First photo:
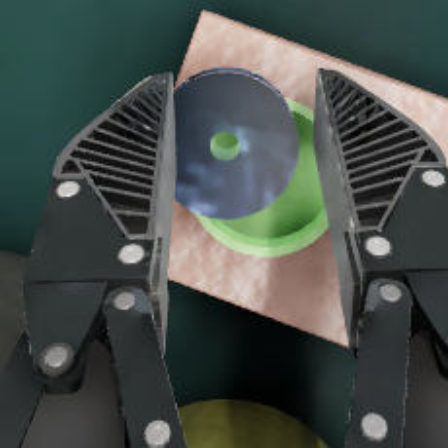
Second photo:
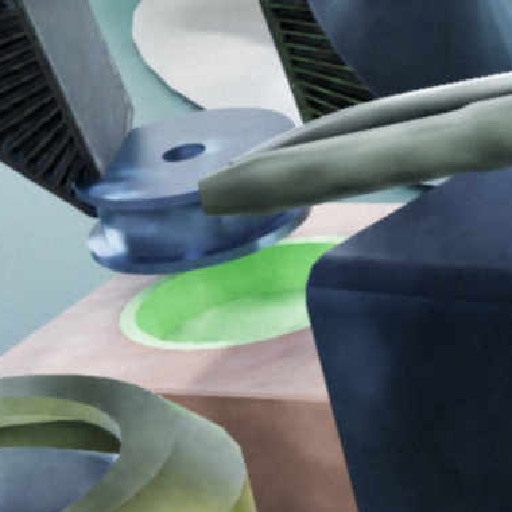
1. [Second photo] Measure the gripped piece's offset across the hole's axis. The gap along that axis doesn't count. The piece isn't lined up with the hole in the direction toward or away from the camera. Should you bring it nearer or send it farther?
Nearer
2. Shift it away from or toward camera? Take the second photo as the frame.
Toward
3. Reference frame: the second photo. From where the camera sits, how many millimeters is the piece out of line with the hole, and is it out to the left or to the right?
6 mm, to the left
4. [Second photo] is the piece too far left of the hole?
yes
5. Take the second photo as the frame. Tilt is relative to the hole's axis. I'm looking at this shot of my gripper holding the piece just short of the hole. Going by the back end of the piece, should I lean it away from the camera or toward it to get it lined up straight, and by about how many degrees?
Away from the camera, 2°
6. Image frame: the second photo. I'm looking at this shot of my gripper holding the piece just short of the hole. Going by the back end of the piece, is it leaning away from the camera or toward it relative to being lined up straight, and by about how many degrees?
Toward the camera, 2°
